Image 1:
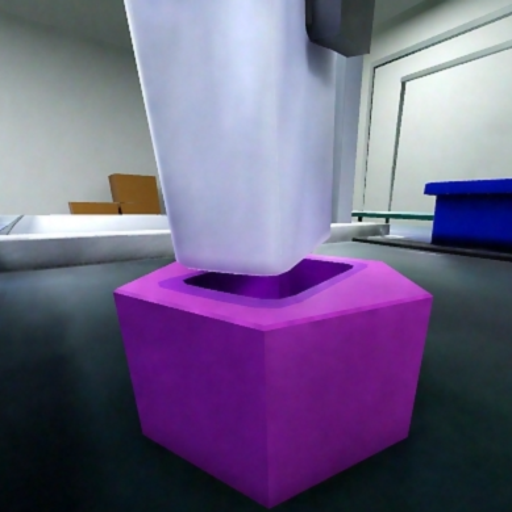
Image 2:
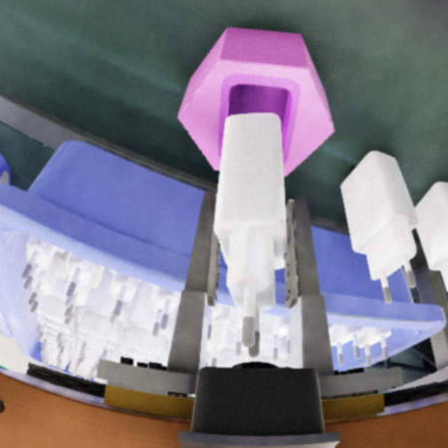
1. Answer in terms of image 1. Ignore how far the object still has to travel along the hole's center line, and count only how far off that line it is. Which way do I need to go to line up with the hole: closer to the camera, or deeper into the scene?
Deeper into the scene.
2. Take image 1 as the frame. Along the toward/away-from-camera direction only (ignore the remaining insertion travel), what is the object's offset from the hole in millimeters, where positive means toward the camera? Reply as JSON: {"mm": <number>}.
{"mm": 4.8}
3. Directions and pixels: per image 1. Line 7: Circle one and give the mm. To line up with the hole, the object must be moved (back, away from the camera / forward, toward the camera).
Back, away from the camera, 4.8 mm
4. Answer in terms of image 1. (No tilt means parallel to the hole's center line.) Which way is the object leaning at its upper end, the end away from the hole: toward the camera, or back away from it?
Toward the camera
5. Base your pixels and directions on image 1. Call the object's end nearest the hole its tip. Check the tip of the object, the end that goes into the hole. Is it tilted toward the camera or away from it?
Away from it
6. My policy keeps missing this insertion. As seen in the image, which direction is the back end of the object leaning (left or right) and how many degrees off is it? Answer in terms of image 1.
Left, 2 degrees
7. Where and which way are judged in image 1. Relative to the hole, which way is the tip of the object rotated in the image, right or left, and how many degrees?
Right, 2 degrees
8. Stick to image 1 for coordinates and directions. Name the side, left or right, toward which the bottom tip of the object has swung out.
right
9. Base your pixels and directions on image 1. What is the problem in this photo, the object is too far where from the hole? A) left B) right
A
